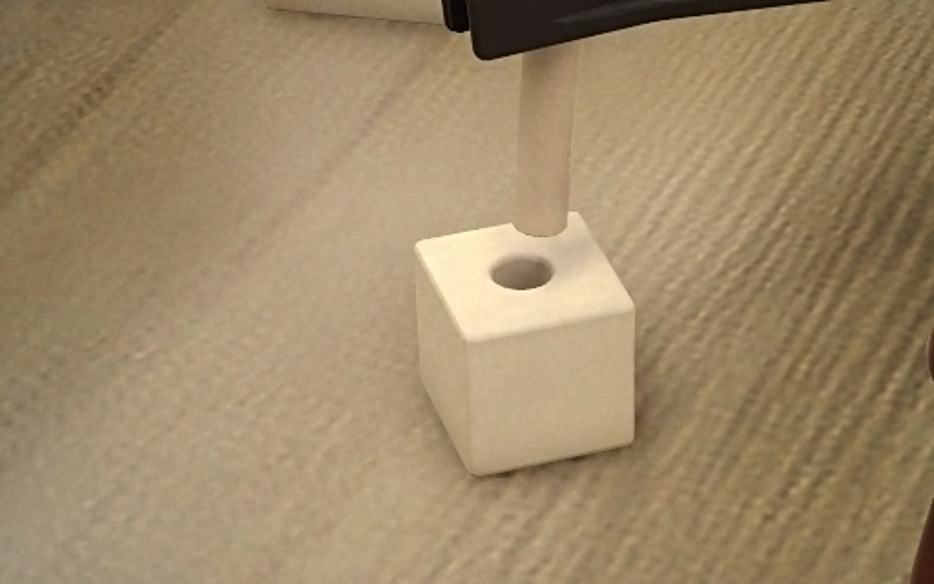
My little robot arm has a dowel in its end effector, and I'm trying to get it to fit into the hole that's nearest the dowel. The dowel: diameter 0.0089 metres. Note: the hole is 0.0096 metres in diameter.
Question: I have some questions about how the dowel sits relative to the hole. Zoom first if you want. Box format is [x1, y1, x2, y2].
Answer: [340, 20, 720, 400]
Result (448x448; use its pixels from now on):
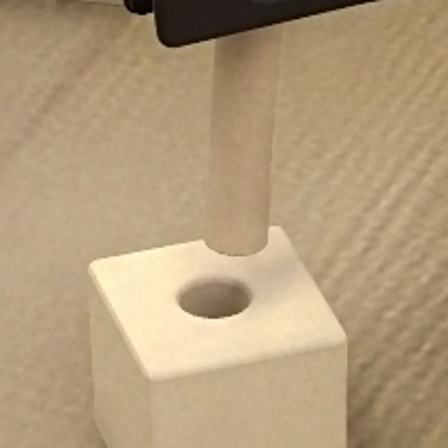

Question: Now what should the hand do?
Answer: Tilt the dowel's tail end 4° left and 2° toward the camera, pivoting on its lower end. Move the dowel 3.0 mm left and 1.8 mm away from the camera. Then slide it straight in.
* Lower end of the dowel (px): [235, 240]
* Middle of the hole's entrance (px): [214, 294]
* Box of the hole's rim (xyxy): [177, 274, 251, 315]
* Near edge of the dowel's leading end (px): [235, 257]
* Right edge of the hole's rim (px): [252, 293]
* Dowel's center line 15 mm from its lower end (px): [242, 142]
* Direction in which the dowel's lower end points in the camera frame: [-0.05, 0.85, 0.52]
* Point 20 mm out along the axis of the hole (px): [211, 169]
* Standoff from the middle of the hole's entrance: 9.8 mm
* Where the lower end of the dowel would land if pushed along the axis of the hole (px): [236, 301]
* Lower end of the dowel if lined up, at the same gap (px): [213, 234]
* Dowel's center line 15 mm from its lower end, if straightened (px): [233, 145]
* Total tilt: 5°
